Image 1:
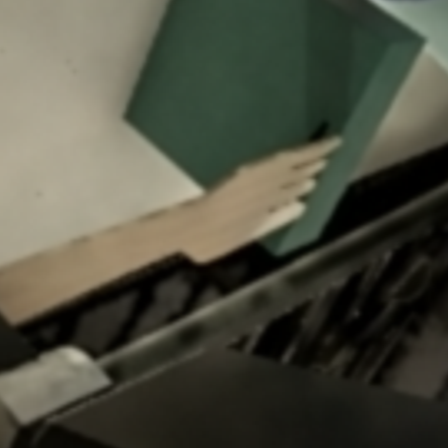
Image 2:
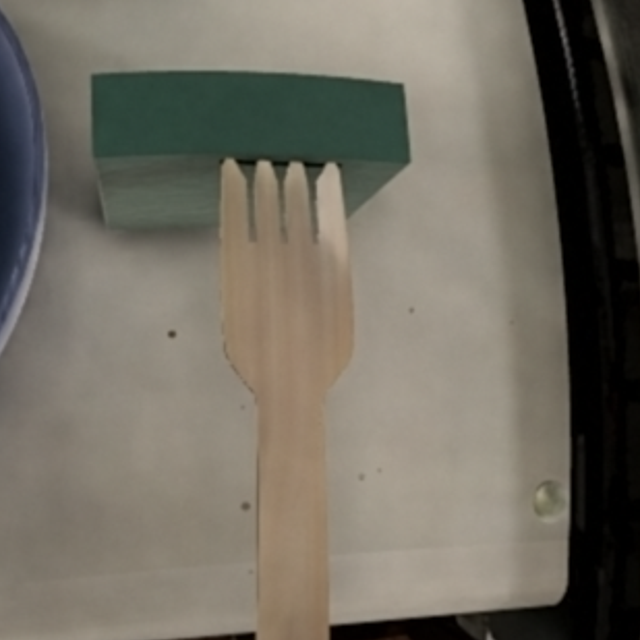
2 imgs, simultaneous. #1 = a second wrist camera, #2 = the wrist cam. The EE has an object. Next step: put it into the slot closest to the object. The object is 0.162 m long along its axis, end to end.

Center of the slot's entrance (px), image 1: (302, 162)
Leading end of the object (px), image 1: (318, 174)
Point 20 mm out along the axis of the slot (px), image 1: (257, 176)
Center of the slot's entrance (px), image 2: (280, 163)
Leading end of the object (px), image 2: (280, 161)
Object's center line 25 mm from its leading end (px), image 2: (285, 266)
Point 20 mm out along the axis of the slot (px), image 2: (285, 245)
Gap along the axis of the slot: 0.18 cm
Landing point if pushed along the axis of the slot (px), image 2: (279, 154)
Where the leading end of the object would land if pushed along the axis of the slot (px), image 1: (322, 173)

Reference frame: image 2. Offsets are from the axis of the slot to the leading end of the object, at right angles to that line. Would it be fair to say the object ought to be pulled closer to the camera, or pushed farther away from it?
pushed

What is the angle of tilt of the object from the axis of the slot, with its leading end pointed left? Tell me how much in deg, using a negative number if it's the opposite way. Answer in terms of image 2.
0

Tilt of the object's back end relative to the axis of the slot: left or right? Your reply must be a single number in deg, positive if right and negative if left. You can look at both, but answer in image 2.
0

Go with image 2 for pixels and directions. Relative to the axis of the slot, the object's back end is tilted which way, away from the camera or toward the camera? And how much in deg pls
3° toward

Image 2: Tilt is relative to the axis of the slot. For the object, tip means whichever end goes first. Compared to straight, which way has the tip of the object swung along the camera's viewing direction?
Away from the camera

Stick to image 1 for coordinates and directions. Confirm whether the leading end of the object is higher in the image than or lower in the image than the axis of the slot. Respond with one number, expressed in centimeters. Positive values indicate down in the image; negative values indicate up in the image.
0.42
